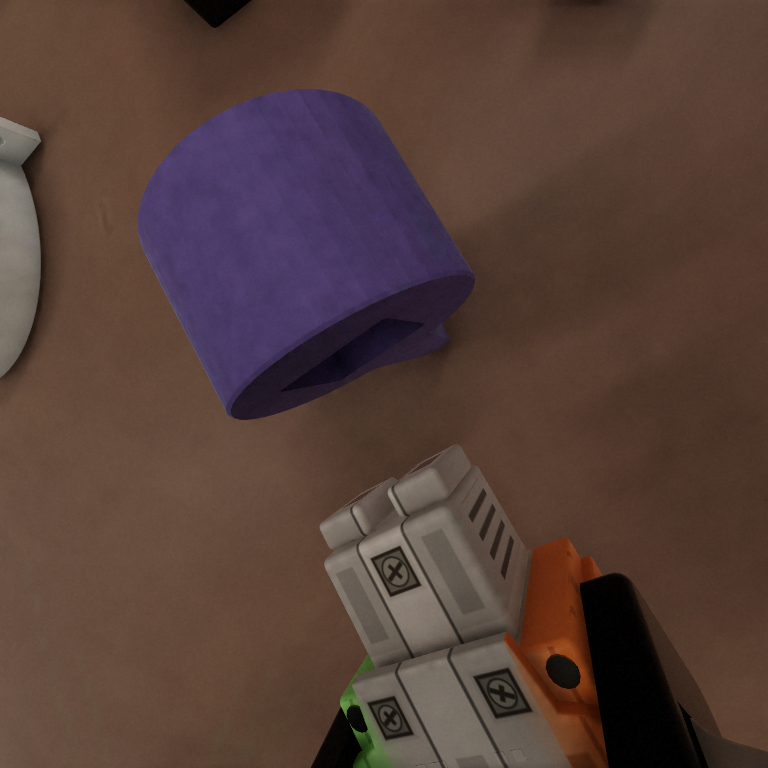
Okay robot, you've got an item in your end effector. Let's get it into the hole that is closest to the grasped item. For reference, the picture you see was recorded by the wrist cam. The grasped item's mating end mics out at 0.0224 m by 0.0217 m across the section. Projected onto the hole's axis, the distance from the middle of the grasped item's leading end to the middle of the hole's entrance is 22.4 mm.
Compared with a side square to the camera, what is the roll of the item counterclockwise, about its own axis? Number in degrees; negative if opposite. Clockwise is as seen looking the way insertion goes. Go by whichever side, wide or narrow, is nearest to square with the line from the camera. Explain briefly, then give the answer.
Across its leading end, its midline runs from (340, 507) to (447, 452)
Square to the camera, that would run from (330, 516) to (448, 448)
So it's rolled about 29° counterclockwise
Answer: +29
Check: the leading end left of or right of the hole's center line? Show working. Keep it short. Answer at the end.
Leading end at (390, 481), hole at (358, 355)
Gap along the axis ≈ 22.4 mm
Pushed straight in, it lands at (325, 364)
Its miss has a component of 32.7 px left
Scale that way ≈ 5.61 px/mm
Offset = 32.7 / 5.61 = 5.8 mm
Answer: left
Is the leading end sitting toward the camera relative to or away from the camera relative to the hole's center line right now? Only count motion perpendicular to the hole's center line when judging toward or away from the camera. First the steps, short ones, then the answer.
Leading end at (390, 481), hole at (358, 355)
Gap along the axis ≈ 22.4 mm
Pushed straight in, it lands at (325, 364)
Its miss has a component of 7.6 px toward the camera
Scale that way ≈ 1.18 px/mm
Offset = 7.6 / 1.18 = 6.4 mm
Answer: toward
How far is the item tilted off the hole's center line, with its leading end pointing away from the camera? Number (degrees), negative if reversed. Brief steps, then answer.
If it were straight, the item would be seen about 96° from end-on
It's seen about 95° from end-on
Its tail end leans 96 - 95 = 1° toward the camera, so its leading end points away from the camera
Answer: +1
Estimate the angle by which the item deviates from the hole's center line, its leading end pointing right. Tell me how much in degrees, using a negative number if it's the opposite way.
0
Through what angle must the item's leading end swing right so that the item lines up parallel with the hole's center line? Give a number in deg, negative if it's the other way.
0
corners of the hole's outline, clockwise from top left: (277, 392), (384, 317), (426, 323), (340, 380)
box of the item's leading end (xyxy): [315, 441, 459, 526]
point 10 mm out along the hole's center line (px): (384, 401)
